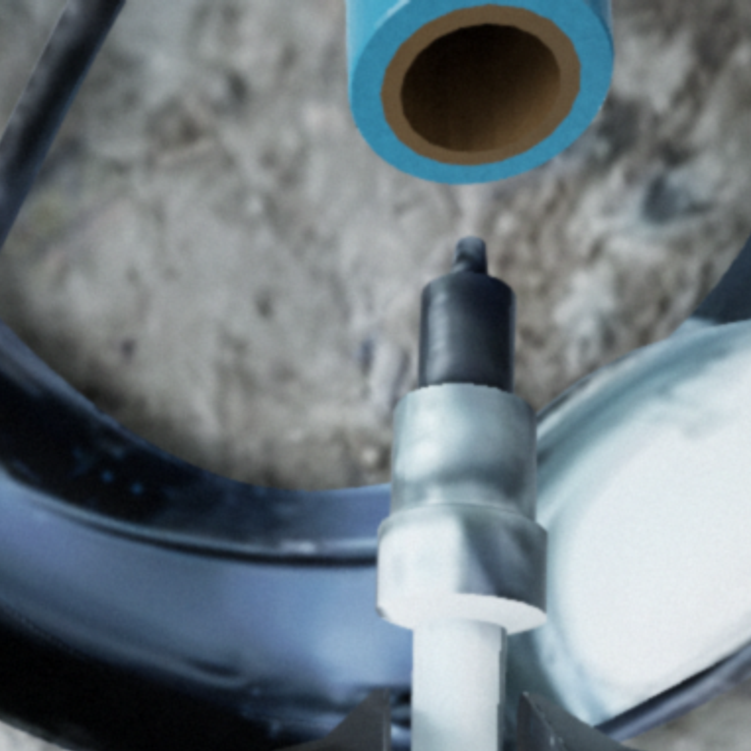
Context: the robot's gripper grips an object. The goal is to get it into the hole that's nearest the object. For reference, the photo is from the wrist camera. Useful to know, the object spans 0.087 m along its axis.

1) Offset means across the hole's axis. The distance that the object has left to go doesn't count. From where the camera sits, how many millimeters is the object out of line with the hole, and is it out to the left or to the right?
2.2 mm, to the left
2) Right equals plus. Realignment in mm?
2.2 mm
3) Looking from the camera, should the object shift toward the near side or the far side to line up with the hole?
Far side
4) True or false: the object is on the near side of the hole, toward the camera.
True
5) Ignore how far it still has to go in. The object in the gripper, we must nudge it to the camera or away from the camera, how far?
Away from the camera, 7.6 mm.
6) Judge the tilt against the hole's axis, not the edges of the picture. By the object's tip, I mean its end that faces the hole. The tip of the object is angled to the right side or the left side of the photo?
It is angled to the right side.
